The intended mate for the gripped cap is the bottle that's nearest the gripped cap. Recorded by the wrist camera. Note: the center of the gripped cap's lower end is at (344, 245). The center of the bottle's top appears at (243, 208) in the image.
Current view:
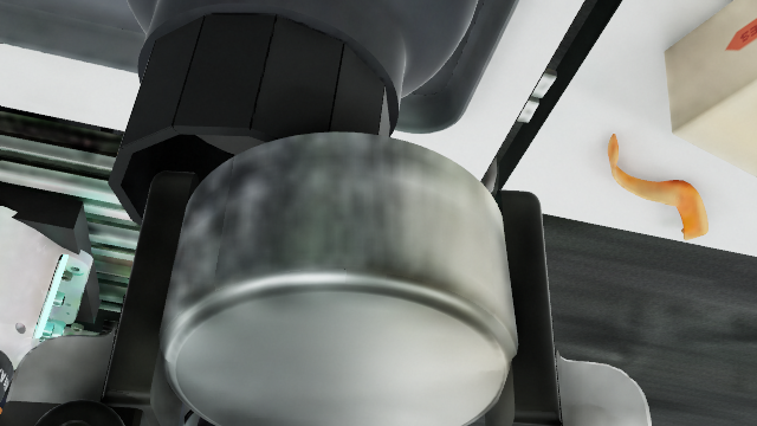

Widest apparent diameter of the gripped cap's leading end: 322 px
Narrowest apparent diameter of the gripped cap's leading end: 199 px
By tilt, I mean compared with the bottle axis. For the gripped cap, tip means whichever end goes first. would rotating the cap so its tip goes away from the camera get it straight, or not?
no
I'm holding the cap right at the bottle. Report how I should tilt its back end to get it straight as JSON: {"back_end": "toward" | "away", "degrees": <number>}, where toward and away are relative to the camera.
{"back_end": "away", "degrees": 9}
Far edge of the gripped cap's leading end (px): (323, 329)
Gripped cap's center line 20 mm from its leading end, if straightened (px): (326, 365)
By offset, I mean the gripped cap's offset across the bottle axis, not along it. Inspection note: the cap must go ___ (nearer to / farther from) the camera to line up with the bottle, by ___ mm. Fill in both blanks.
Farther from, 4.8 mm
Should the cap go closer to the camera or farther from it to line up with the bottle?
Farther
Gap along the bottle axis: 6.0 mm
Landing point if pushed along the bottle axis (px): (348, 212)
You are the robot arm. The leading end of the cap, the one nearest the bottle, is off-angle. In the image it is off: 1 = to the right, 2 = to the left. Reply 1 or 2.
2
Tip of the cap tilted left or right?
Left
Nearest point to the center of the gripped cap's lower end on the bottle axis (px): (236, 240)
